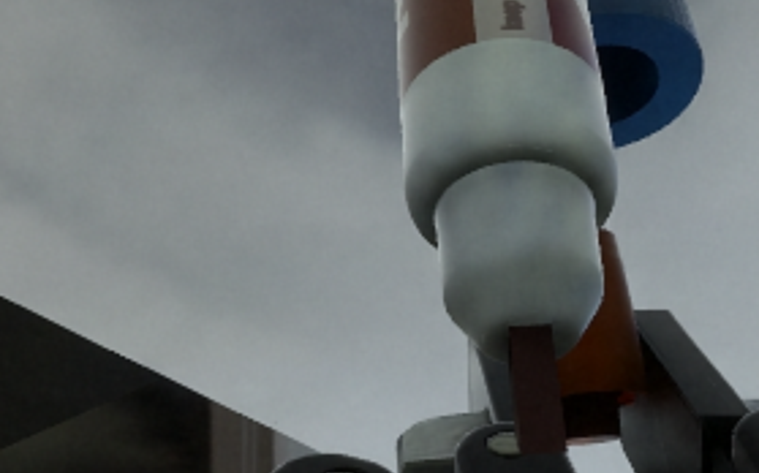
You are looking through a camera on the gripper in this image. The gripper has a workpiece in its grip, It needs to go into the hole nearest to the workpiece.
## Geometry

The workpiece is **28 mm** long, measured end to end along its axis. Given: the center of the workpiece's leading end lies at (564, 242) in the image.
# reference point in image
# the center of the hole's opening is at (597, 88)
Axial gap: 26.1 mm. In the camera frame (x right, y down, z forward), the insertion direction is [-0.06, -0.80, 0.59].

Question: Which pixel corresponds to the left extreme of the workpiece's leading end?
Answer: (512, 248)

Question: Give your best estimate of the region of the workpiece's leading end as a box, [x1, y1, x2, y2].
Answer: [512, 226, 616, 256]

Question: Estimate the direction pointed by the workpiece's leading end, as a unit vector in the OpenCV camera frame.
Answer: [-0.07, -0.94, 0.32]

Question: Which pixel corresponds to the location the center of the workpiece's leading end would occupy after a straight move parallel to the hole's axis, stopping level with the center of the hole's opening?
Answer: (540, 105)

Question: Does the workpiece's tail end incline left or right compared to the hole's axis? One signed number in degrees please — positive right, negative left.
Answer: -3

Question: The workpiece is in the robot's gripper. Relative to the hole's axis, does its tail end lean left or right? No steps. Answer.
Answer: Left

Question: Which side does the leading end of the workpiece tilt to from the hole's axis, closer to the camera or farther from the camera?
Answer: Closer

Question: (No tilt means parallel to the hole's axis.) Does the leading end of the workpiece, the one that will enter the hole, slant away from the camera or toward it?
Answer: toward

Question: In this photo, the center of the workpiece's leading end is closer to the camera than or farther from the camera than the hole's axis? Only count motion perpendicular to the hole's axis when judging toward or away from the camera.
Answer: Farther
